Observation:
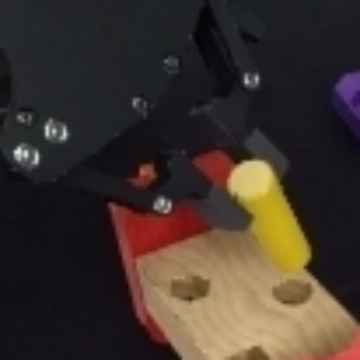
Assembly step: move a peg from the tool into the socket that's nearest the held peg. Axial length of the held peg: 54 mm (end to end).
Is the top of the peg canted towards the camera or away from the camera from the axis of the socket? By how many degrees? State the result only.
21 degrees towards
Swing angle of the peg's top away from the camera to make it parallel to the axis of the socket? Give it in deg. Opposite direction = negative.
21
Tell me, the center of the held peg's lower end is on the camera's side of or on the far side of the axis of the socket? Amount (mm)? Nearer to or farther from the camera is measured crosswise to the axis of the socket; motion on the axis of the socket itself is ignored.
3.1 mm to the far side
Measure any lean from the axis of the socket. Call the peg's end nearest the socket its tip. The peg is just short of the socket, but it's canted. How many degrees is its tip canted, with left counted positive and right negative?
-14°
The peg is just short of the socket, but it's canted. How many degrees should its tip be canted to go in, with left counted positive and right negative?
+14°
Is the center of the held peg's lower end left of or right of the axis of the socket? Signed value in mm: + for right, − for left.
-0.1
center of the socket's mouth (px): (292, 291)
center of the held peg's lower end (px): (291, 256)
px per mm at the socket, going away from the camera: 1.7
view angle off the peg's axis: 32 degrees
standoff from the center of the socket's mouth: 16.4 mm
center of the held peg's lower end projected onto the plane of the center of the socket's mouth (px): (292, 286)
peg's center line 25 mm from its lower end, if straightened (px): (290, 203)
